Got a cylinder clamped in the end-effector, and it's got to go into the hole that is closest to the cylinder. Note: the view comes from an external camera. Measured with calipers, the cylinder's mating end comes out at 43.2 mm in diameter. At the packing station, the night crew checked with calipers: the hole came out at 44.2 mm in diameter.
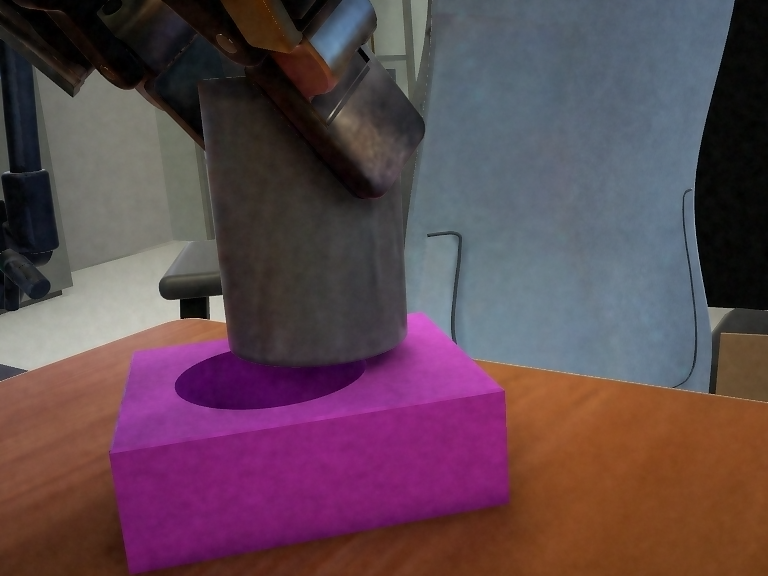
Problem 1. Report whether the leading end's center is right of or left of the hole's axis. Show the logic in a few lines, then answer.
Leading end at (319, 337), hole at (271, 371)
Gap along the axis ≈ 4.7 mm
Pushed straight in, it lands at (320, 356)
Its miss has a component of 50.6 px right
Scale that way ≈ 4.23 px/mm
Offset = 50.6 / 4.23 = 12.0 mm
Answer: Right
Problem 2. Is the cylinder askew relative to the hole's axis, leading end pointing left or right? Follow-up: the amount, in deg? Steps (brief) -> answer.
Leading end at (319, 337)
30 mm back along its center line: (308, 214)
If it were straight, that would be at (306, 215)
The difference has a component of 2.0 px right
At about 4.32 px/mm, that's 2.0 / 4.32 = 0.5 mm
Its upper end leans asin(0.5 / 30) = 1° that way, so its leading end points left
Answer: Left, 1 deg
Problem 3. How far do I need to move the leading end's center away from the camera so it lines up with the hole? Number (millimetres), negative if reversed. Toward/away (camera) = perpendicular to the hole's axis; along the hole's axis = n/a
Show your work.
Leading end at (319, 337), hole at (271, 371)
Gap along the axis ≈ 4.7 mm
Pushed straight in, it lands at (320, 356)
Its miss has a component of 9.6 px away from the camera
Scale that way ≈ 1.37 px/mm
Offset = 9.6 / 1.37 = 7.0 mm
Answer: -7.0
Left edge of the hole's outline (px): (175, 383)
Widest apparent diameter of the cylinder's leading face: 179 px
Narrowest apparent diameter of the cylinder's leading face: 54 px
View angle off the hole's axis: 71 deg
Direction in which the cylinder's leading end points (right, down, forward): [0.06, 0.97, 0.24]
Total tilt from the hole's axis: 1 deg
